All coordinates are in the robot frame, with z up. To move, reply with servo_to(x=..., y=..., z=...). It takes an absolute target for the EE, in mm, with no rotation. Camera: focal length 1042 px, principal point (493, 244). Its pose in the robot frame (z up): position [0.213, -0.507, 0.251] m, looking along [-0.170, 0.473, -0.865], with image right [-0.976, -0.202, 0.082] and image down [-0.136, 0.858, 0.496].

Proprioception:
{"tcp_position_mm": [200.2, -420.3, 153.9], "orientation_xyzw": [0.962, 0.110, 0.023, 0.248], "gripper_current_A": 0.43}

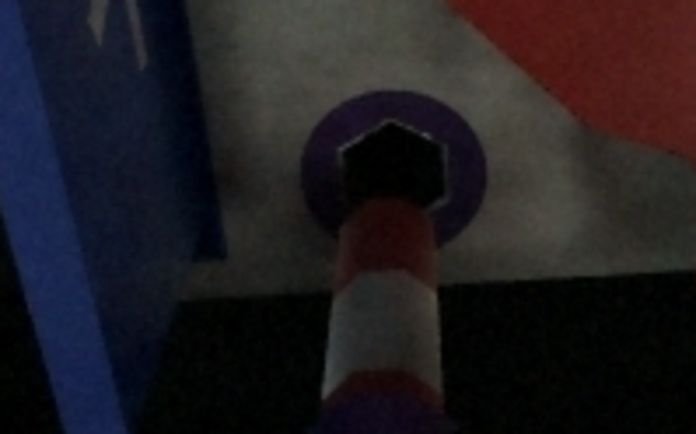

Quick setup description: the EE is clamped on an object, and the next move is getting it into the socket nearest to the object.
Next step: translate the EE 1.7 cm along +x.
servo_to(x=217.2, y=-420.3, z=153.9)
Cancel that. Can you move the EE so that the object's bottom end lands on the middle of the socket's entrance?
servo_to(x=200.3, y=-426.1, z=151.0)
